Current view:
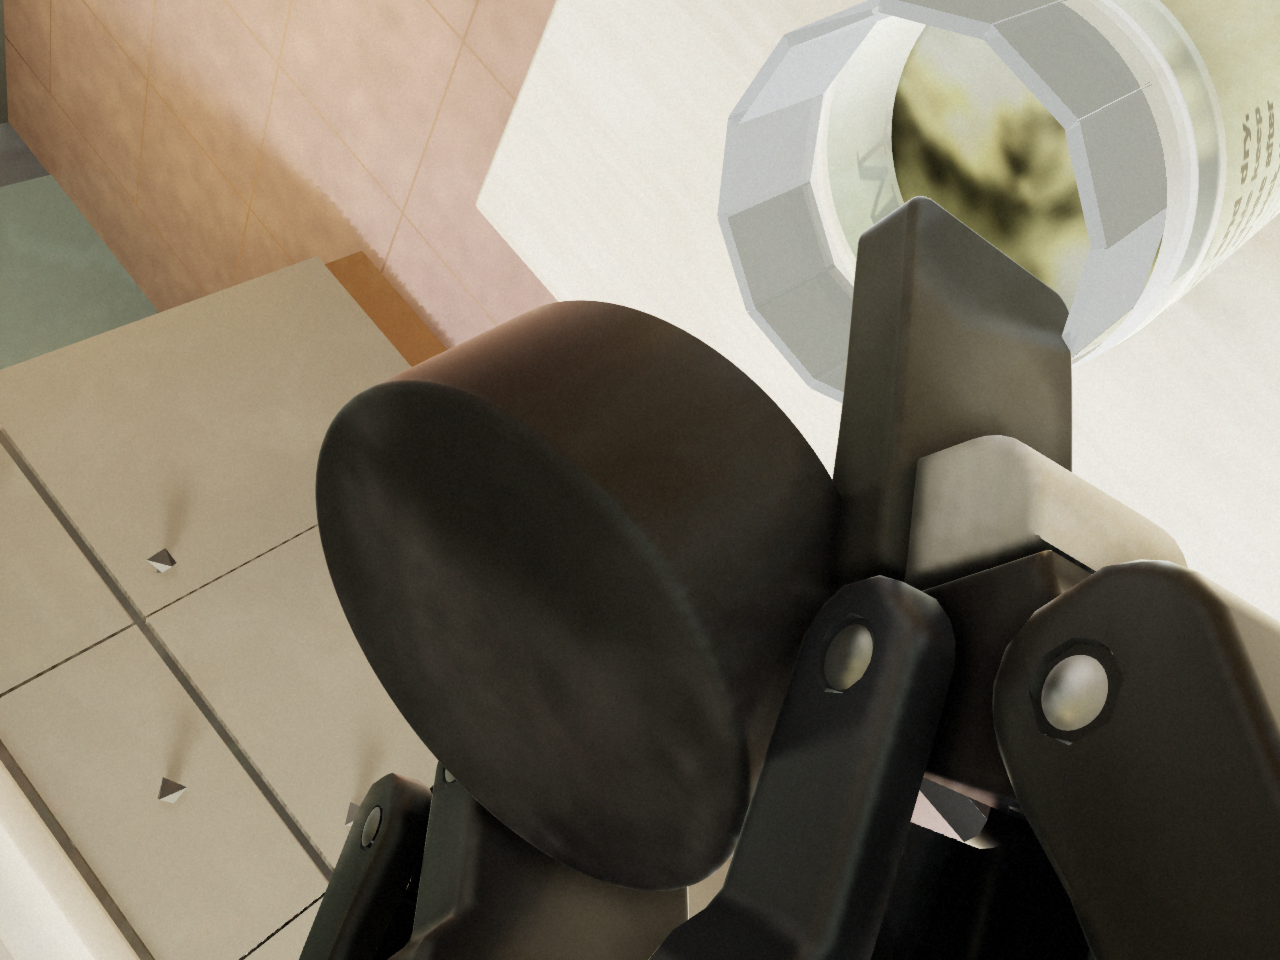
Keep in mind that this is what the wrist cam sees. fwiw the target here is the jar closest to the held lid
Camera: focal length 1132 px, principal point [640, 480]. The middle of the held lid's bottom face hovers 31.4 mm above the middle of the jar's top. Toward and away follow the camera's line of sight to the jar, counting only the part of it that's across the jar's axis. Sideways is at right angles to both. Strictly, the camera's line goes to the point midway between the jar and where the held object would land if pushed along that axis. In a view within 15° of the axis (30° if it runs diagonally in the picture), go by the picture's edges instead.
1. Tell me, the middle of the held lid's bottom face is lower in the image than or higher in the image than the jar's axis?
lower
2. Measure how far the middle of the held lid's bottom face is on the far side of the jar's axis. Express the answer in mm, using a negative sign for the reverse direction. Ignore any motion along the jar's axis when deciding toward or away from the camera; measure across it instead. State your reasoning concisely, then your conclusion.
Leading end at [650, 543], jar at [887, 232]
Gap along the axis ≈ 31.4 mm
Pushed straight on, it lands at [834, 417]
Its miss has a component of 140.7 px away from the camera
Scale that way ≈ 7.68 px/mm
Offset = 140.7 / 7.68 = 18.3 mm
Answer: 18.3
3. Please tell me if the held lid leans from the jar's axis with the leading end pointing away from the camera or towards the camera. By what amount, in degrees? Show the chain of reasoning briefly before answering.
If it were straight, the held lid would be seen about 53° from end-on
It's seen about 52° from end-on
Its back end leans 53 - 52 = 1° towards the camera, so its leading end points away from the camera
Answer: 1° away
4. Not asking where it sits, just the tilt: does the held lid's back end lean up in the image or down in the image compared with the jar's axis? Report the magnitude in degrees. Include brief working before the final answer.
Leading end at [650, 543]
20 mm back along its center line: [499, 657]
If it were straight, that would be at [493, 651]
The difference has a component of 8.0 px down in the image
At about 12.02 px/mm, that's 8.0 / 12.02 = 0.7 mm
Its back end leans asin(0.7 / 20) = 2° that way, so its leading end points up in the image
Answer: 2° down
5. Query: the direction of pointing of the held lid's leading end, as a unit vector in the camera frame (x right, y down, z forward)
[0.63, -0.44, 0.64]
